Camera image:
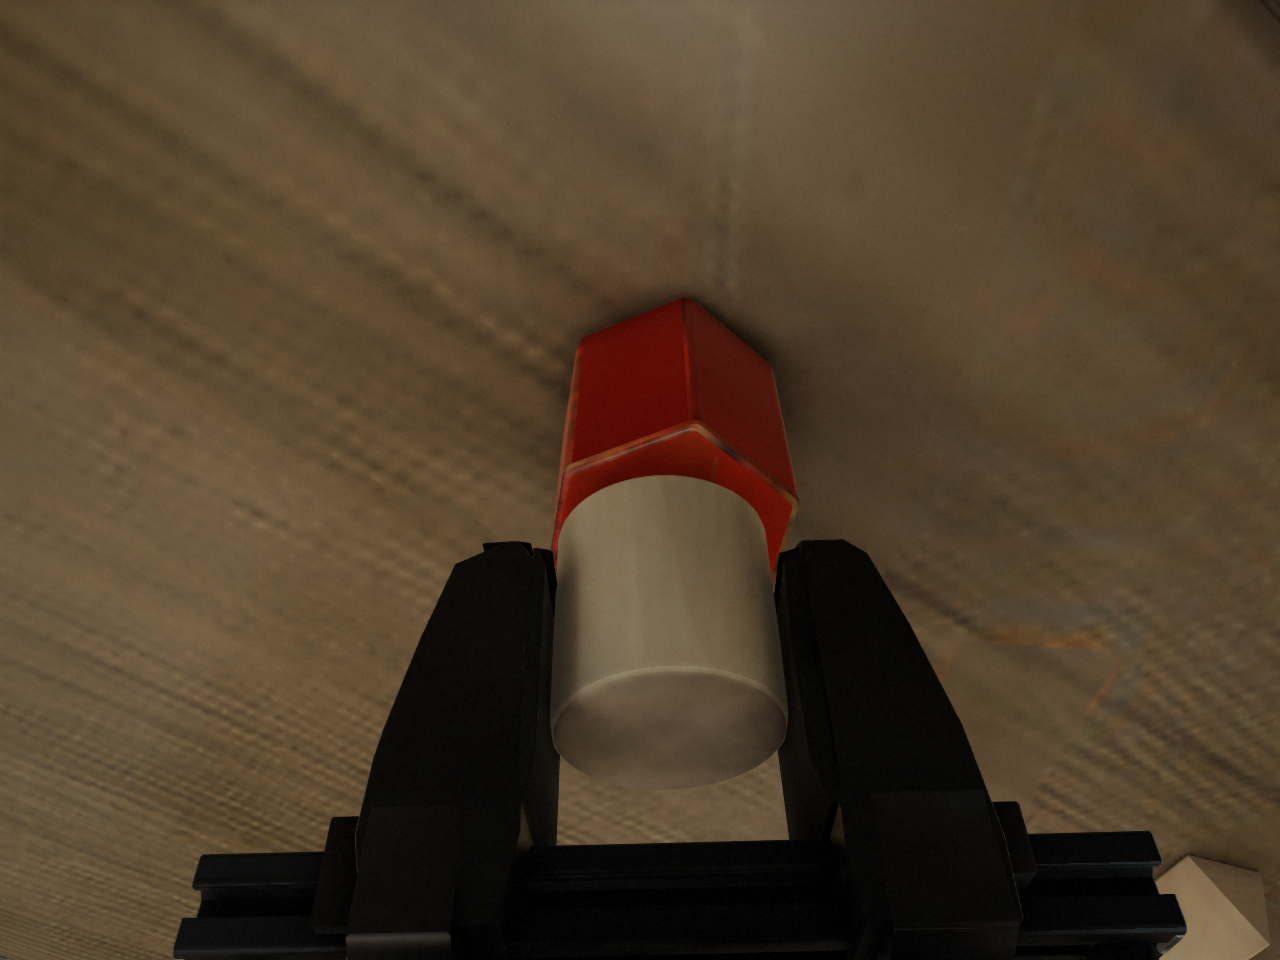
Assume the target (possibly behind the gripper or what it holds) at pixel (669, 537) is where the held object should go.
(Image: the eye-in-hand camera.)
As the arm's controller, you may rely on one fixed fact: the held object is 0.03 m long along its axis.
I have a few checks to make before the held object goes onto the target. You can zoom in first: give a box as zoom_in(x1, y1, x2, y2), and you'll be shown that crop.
zoom_in(340, 150, 1030, 840)
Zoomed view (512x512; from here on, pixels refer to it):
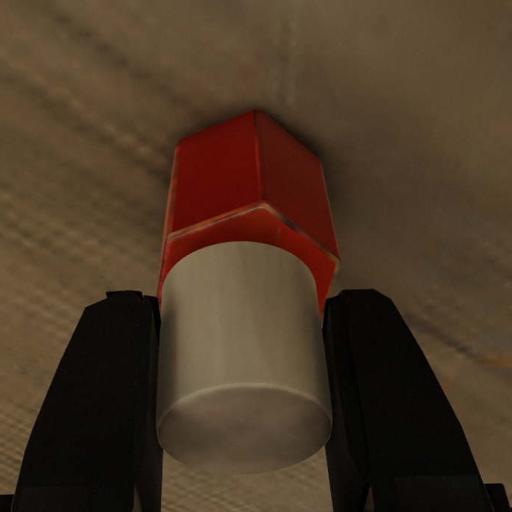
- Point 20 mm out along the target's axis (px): (246, 356)
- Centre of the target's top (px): (244, 287)
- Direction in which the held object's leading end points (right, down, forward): [-0.01, -0.73, 0.68]
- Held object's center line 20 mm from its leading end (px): (242, 382)
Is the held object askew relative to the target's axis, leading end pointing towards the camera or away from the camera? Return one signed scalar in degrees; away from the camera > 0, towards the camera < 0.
-10
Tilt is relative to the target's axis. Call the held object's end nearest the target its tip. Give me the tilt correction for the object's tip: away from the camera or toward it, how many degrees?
Away from the camera, 10°
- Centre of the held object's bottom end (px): (239, 292)
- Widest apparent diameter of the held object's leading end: 153 px
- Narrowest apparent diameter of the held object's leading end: 98 px
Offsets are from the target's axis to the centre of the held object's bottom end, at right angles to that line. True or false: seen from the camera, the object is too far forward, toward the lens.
True
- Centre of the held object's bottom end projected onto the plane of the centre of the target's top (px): (238, 254)
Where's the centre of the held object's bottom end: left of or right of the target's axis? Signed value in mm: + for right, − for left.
-1
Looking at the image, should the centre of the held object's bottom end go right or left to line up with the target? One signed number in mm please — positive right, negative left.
1
